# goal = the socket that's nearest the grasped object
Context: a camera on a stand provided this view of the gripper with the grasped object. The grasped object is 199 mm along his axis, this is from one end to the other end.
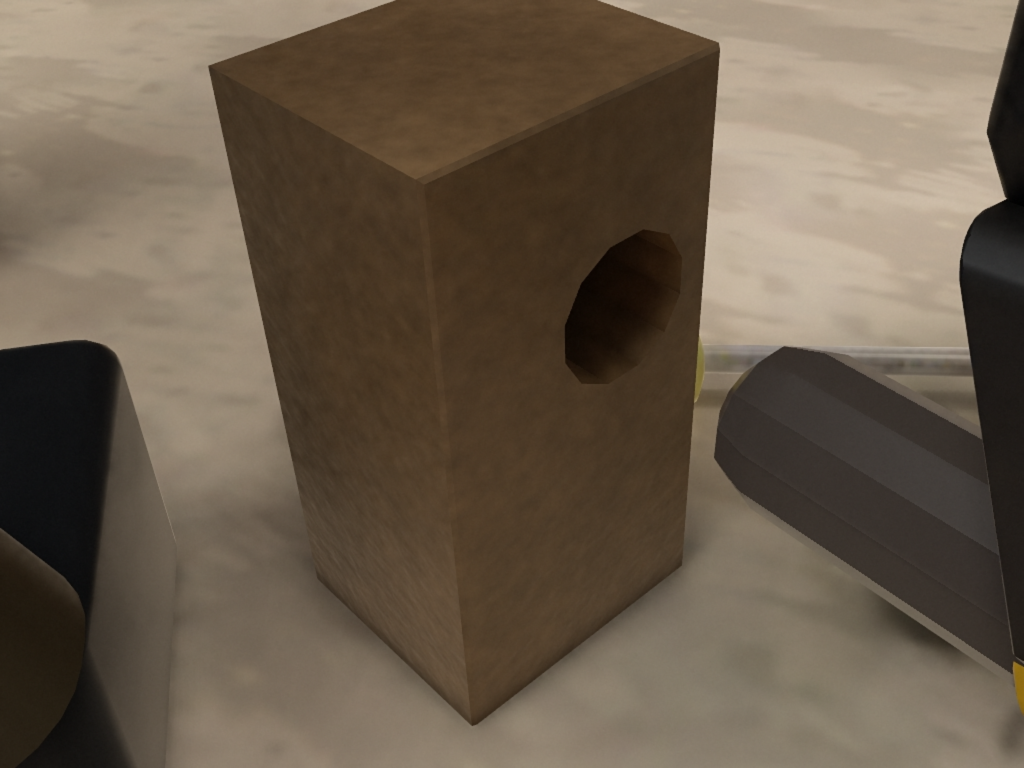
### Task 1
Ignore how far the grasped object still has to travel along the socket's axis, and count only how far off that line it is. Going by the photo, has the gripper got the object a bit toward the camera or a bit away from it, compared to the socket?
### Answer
A bit away from the camera, 1.5 mm.
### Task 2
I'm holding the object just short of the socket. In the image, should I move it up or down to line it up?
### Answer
up
